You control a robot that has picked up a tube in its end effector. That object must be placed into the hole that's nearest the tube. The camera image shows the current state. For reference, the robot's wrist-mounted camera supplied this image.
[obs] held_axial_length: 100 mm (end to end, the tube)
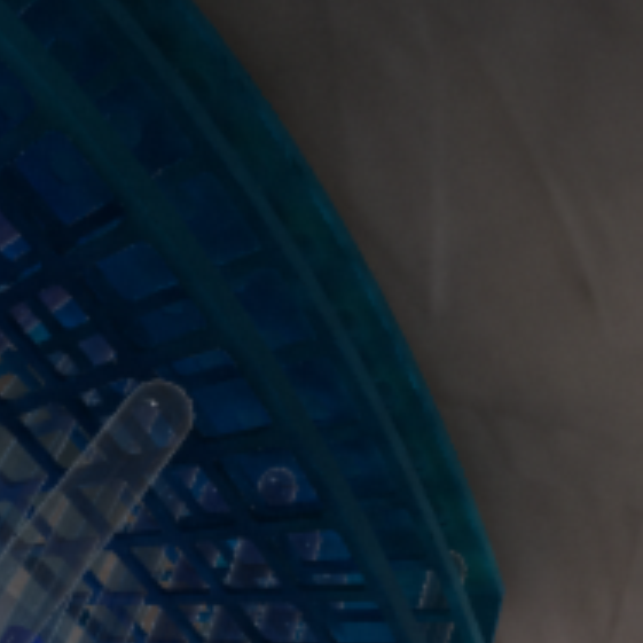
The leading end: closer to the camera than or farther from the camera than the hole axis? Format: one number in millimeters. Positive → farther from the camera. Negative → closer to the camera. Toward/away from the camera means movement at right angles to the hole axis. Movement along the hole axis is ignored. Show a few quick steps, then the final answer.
Leading end at (176, 391), hole at (210, 399)
Gap along the axis ≈ 5.9 mm
Pushed straight in, it lands at (188, 371)
Its miss has a component of 13.3 px closer to the camera
Scale that way ≈ 3.82 px/mm
Offset = 13.3 / 3.82 = 3.5 mm
=> -3.5

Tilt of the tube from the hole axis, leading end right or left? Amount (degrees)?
5° right

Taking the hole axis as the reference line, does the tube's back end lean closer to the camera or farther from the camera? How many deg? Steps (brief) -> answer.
Leading end at (176, 391)
30 mm back along its center line: (76, 520)
If it were straight, that would be at (98, 517)
The difference has a component of 17.6 px farther from the camera
At about 3.31 px/mm, that's 17.6 / 3.31 = 5.3 mm
Its back end leans asin(5.3 / 30) = 10° that way, so its leading end points closer to the camera
=> 10° farther

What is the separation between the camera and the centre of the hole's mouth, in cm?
13.2 cm
